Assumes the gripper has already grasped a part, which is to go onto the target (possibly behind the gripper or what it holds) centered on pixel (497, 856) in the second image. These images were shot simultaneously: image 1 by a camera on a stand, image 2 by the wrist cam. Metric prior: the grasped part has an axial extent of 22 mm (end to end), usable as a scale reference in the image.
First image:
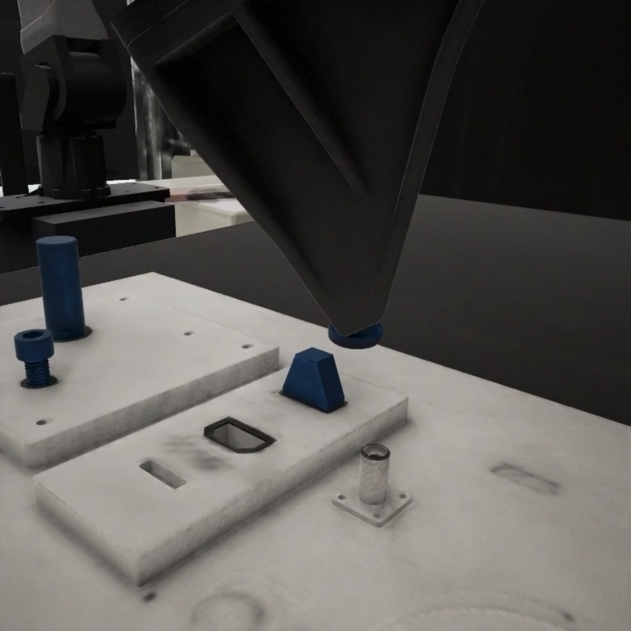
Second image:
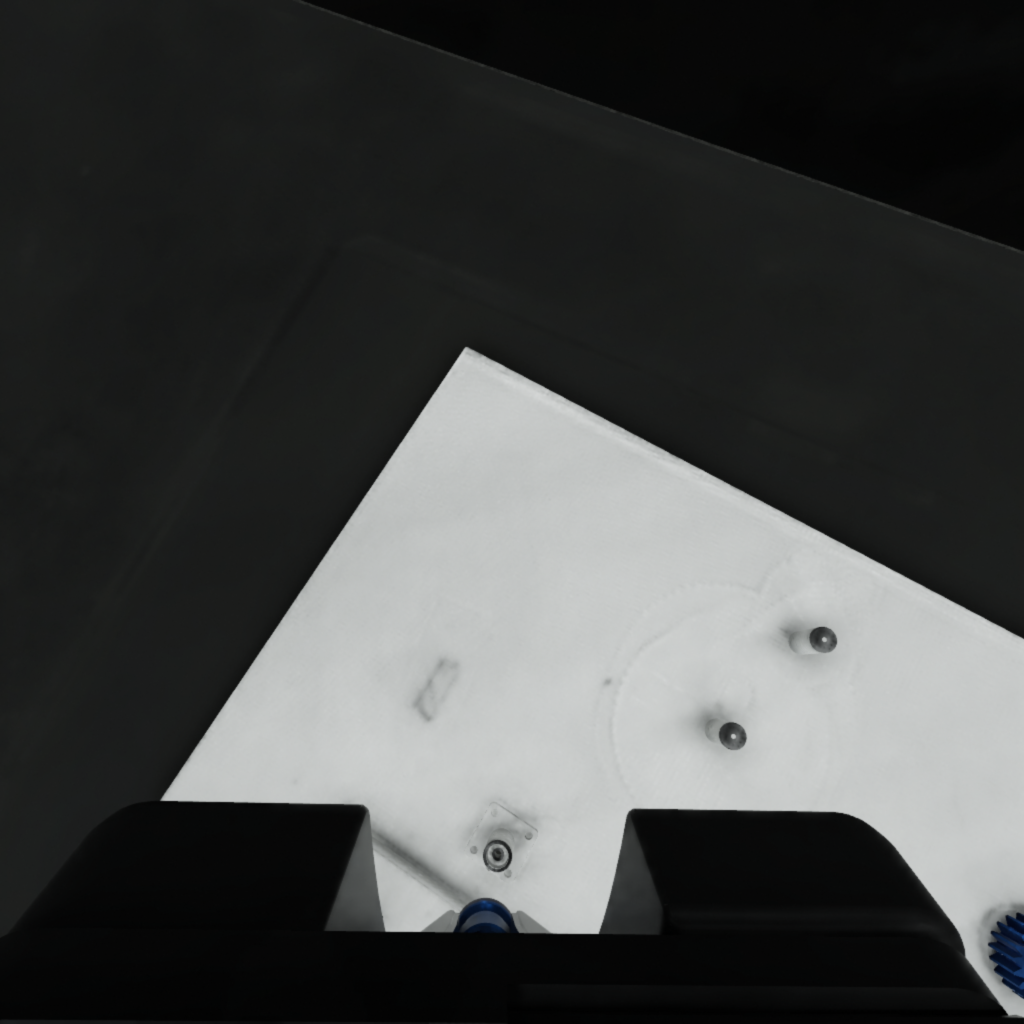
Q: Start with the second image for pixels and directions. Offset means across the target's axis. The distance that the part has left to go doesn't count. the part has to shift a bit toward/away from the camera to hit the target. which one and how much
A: toward, 7 mm

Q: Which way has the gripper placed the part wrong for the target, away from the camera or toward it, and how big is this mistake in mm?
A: Away from the camera, 7 mm.

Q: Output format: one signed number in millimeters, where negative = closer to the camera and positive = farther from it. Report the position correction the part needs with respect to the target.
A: -7

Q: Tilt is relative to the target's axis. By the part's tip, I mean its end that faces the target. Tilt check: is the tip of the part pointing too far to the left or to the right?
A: left

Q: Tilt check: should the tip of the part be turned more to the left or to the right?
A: right

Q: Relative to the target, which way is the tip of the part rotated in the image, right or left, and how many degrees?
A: Left, 5.1 degrees
